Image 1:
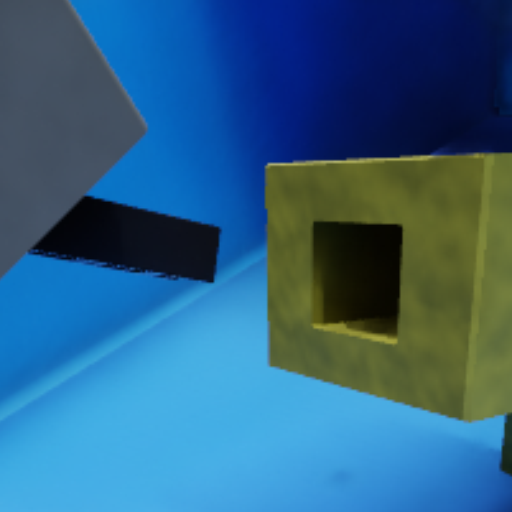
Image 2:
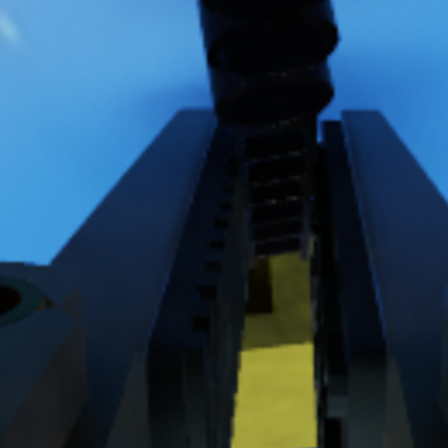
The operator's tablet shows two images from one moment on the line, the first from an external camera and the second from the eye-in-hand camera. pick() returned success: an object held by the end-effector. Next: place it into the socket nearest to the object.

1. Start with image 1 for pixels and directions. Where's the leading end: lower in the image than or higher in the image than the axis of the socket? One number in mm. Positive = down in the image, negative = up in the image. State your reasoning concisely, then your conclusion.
Leading end at [196, 255], socket at [353, 280]
Gap along the axis ≈ 13.2 mm
Pushed straight in, it lands at [310, 246]
Its miss has a component of 38.4 px up in the image
Scale that way ≈ 10.81 px/mm
Offset = 38.4 / 10.81 = 3.6 mm
Answer: -3.6
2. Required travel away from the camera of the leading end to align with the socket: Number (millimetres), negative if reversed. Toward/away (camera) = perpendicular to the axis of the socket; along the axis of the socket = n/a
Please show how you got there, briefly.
Image 1: leading end at [196, 255], socket at [353, 280]
Image 2: leading end at [275, 247], socket at [226, 284]
Let g be the gap along the axis, d the offset away from image 1's camera, and s the offset downward in image 1
s ≈ -3.6 mm
In image 1 it looks 14.2 mm out along the axis: 0.77 g + 0.64 d + 0.02 s = 14.2
In image 2 it looks 6.6 mm across the axis (right is positive): 1.0 d - 0.08 s = 6.6
Solving: g = 13.3 mm, d = 6.3 mm
Answer: -6.3
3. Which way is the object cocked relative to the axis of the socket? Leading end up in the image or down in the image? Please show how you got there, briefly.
Leading end at [196, 255]
10 mm back along its center line: [95, 234]
If it were straight, that would be at [95, 262]
The difference has a component of 28.5 px up in the image
At about 12.54 px/mm, that's 28.5 / 12.54 = 2.3 mm
Its back end leans asin(2.3 / 10) = 13° that way, so its leading end points down in the image
Answer: Down
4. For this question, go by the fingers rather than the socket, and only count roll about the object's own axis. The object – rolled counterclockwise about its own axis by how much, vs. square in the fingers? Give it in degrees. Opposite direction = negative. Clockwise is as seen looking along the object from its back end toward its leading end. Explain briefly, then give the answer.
Across its leading end, its midline runs from [192, 282] to [199, 227]
Square in the fingers, that would run from [190, 281] to [201, 227]
So it's rolled about 10° counterclockwise
Answer: 10
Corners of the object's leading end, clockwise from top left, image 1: [179, 228], [221, 226], [214, 283], [173, 280]
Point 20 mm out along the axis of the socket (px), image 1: [167, 300]
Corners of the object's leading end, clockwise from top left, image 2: [242, 233], [301, 224], [308, 260], [249, 270]
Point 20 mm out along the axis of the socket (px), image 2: [214, 205]
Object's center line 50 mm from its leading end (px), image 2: [269, 54]
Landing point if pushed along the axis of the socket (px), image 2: [278, 296]
